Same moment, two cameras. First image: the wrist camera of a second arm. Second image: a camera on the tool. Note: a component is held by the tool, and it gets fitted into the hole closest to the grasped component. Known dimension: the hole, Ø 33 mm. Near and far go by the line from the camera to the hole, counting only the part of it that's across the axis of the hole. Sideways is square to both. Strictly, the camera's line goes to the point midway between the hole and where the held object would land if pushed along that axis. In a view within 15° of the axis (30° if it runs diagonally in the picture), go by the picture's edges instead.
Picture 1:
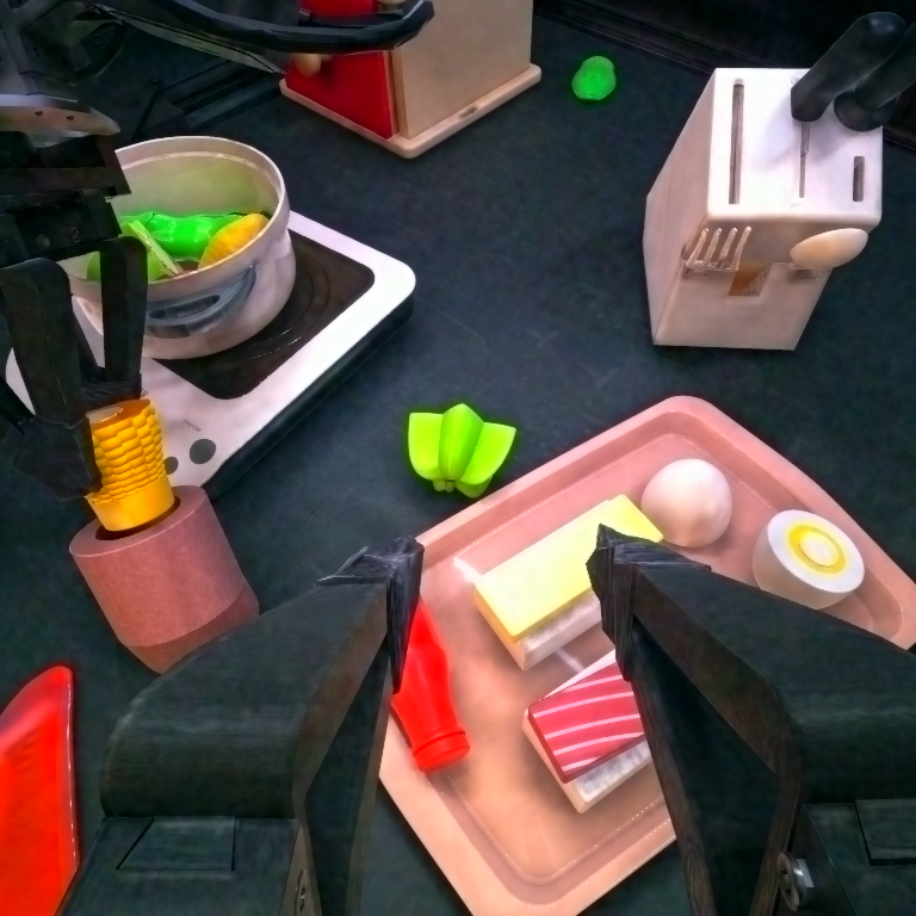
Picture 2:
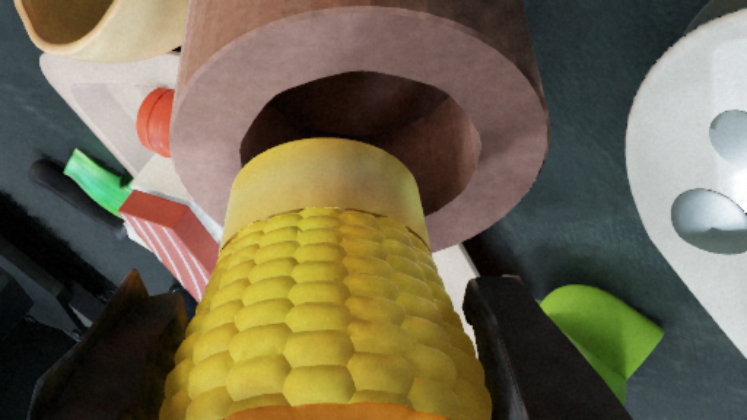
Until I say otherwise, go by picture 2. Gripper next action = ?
Move the component 5.0 mm to the right and 4.1 mm nearer to the camera. Then guide it straight in.
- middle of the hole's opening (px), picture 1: (138, 517)
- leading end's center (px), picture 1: (140, 513)
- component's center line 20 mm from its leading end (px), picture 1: (118, 466)
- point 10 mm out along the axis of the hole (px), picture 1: (127, 494)
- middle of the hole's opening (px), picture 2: (360, 160)
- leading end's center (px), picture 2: (325, 196)
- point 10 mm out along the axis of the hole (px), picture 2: (362, 217)
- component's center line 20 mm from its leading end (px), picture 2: (326, 323)
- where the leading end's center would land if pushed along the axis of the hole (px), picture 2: (325, 179)
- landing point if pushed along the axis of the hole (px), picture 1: (144, 520)

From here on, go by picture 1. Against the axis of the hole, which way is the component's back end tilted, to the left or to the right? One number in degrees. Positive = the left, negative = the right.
-1

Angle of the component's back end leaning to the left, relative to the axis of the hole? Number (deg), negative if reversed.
-1
